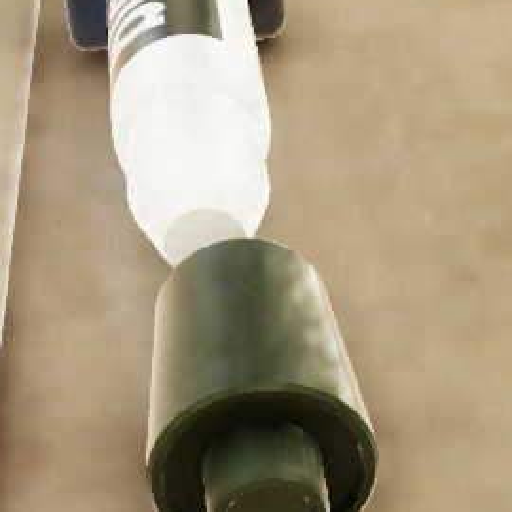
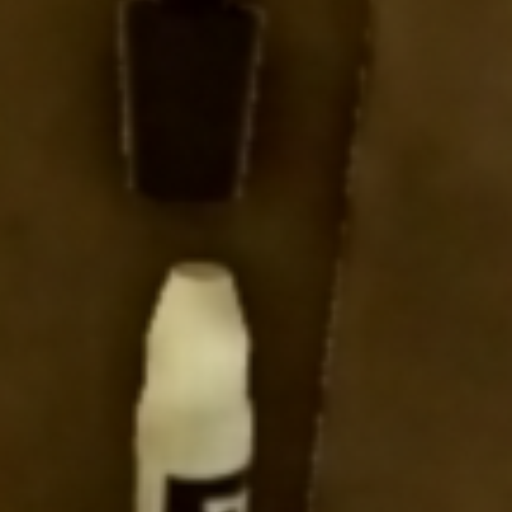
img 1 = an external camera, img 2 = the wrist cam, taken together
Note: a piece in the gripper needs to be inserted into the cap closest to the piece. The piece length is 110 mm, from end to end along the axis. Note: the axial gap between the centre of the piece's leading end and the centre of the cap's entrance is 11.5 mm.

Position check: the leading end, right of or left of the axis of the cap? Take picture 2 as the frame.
Right
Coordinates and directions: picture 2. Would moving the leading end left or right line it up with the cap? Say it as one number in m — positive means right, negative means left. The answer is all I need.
-0.003
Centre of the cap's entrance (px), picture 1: (241, 309)
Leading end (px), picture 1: (204, 244)
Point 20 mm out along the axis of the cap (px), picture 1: (226, 194)
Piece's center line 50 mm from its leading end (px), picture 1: (179, 26)
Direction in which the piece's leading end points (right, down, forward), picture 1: [0.11, 0.62, -0.78]
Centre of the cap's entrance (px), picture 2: (184, 188)
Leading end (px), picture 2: (200, 271)
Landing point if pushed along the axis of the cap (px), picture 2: (204, 189)
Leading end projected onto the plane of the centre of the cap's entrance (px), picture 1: (212, 313)
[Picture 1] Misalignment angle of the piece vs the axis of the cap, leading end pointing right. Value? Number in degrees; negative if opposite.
0
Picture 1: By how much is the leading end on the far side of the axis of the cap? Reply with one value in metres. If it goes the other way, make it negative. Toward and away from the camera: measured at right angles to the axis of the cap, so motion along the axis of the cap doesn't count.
0.000
